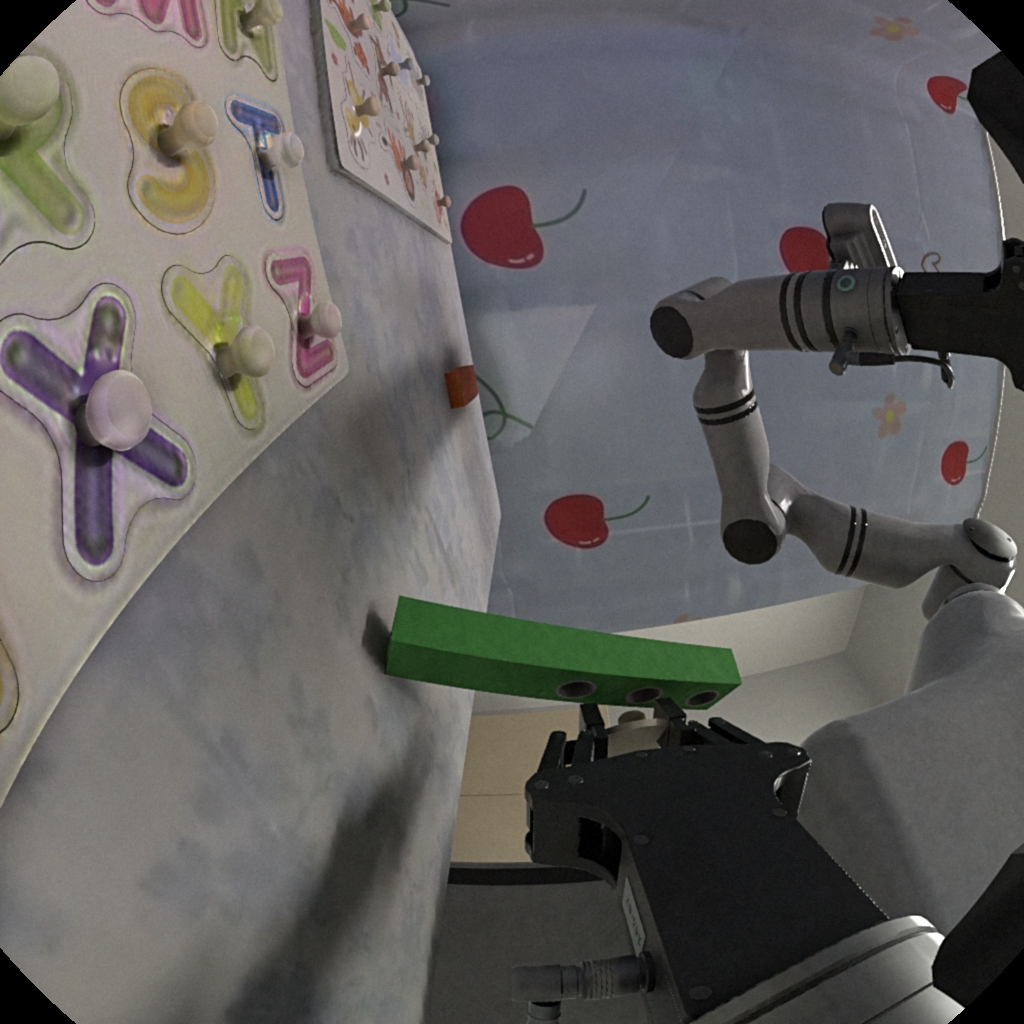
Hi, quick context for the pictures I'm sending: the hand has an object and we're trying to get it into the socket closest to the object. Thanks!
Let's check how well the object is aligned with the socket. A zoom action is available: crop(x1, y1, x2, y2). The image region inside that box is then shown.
crop(560, 650, 680, 770)
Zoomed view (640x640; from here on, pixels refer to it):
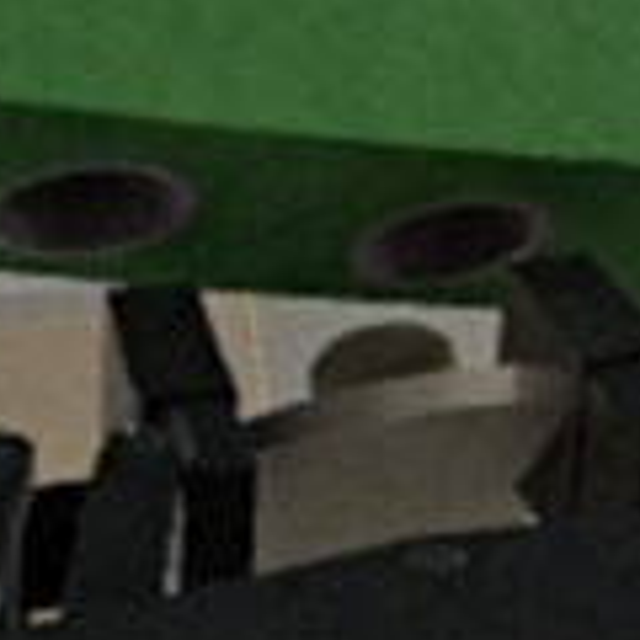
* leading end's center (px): (377, 334)
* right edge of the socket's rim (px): (536, 225)
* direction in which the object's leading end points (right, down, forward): [-0.01, -0.67, 0.74]
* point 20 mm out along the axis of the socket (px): (485, 459)
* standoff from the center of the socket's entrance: 7 mm
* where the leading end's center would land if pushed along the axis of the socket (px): (365, 256)
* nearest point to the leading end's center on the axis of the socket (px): (462, 321)
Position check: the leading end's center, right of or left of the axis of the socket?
left
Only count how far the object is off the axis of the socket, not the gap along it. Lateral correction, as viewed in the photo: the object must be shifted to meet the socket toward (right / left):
Right
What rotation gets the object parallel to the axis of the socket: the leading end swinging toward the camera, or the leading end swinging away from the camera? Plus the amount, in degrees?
0°
